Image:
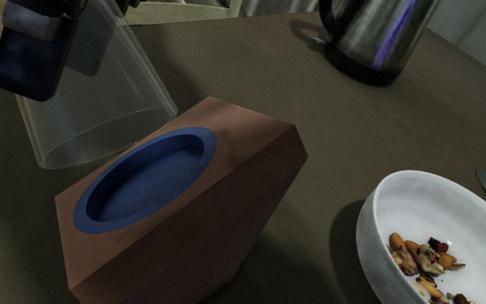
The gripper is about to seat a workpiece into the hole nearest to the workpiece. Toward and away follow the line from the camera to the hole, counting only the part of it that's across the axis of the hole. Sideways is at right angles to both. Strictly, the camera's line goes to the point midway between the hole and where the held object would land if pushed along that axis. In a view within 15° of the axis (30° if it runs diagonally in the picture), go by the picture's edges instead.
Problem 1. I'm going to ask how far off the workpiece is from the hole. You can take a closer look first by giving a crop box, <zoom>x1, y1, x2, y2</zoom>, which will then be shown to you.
<zoom>0, 0, 290, 290</zoom>
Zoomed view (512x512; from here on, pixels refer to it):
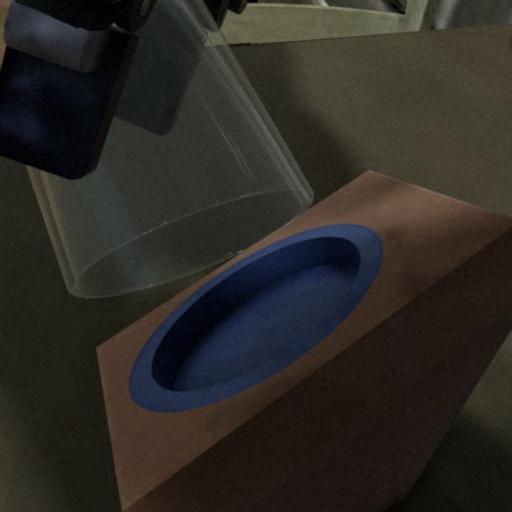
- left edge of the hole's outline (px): x=151, y=374
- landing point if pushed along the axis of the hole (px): x=249, y=312

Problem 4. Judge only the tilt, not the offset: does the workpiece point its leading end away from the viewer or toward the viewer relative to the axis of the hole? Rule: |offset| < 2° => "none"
toward

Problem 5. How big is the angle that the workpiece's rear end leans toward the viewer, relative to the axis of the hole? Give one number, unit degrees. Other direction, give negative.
-3.0
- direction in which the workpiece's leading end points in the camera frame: [0.28, 0.88, 0.37]
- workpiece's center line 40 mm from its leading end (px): x=138, y=110
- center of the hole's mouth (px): x=256, y=305
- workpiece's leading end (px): x=196, y=237

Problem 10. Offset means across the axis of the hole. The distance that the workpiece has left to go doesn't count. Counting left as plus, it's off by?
3.0 mm

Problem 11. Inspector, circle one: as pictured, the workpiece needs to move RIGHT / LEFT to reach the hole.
Right
